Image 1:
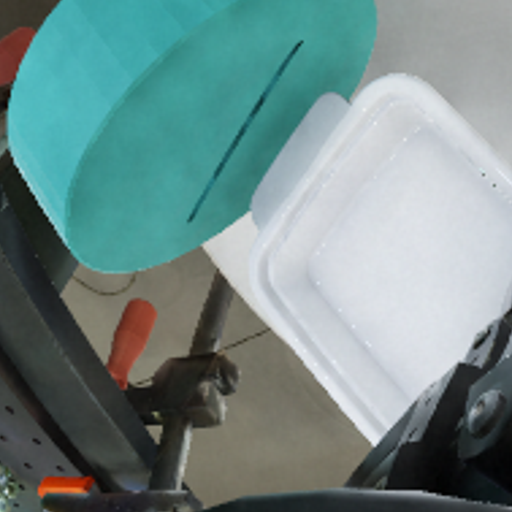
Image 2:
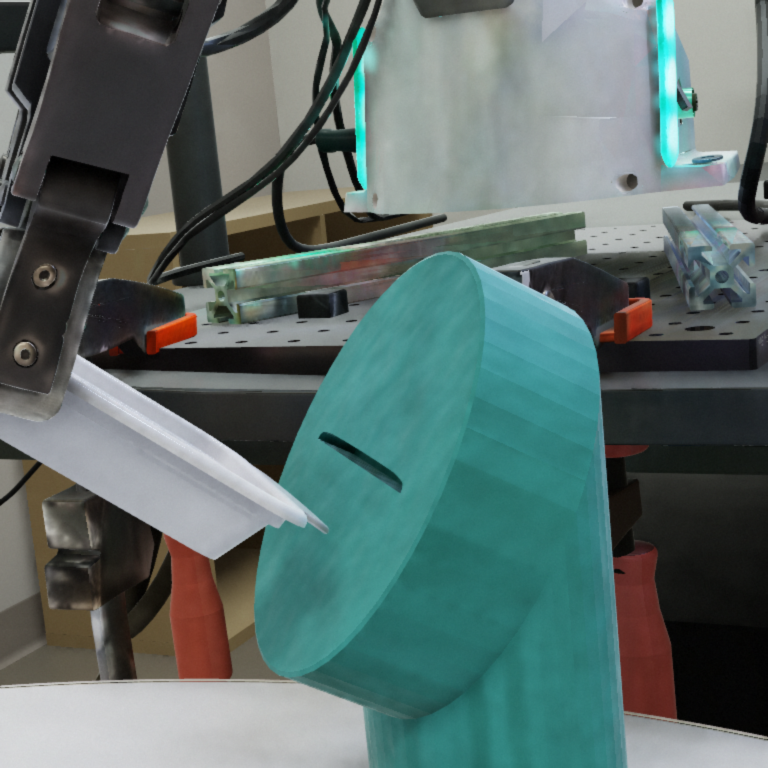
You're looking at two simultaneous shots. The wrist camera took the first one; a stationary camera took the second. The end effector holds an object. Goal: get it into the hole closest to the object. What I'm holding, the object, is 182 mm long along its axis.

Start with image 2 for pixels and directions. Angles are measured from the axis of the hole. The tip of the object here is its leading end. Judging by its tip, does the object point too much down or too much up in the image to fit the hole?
down
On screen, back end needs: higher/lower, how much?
Lower, 8.1°
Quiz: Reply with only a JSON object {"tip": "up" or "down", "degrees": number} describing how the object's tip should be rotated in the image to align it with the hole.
{"tip": "up", "degrees": 8.1}
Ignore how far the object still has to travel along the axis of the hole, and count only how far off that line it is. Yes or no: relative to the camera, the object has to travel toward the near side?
Yes
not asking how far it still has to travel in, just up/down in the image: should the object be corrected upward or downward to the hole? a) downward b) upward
b
